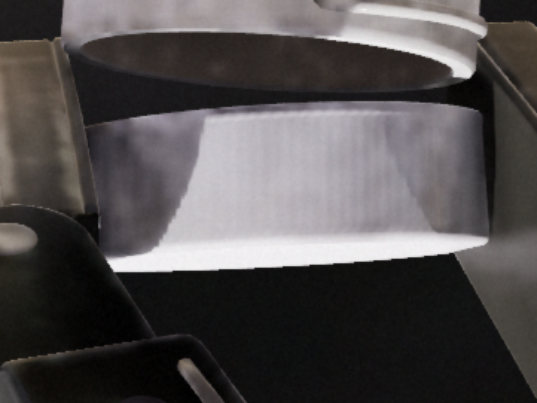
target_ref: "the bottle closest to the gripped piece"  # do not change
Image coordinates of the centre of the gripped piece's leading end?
(260, 133)

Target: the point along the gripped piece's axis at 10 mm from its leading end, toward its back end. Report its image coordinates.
(267, 241)

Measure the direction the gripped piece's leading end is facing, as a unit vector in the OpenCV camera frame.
[-0.04, -0.99, 0.14]

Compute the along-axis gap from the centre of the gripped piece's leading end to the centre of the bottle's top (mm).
4.6

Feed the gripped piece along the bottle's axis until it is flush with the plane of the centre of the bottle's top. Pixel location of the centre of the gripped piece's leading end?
(263, 83)

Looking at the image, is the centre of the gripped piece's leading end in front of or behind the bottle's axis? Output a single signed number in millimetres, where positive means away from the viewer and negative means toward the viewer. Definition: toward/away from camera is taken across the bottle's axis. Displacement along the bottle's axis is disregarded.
12.9

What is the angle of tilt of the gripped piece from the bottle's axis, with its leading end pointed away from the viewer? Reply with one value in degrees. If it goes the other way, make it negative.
1

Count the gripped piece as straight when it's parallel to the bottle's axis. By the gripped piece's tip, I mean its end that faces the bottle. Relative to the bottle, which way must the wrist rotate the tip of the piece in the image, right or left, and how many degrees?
Right, 8 degrees

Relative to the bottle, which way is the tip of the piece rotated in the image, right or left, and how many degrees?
Left, 8 degrees
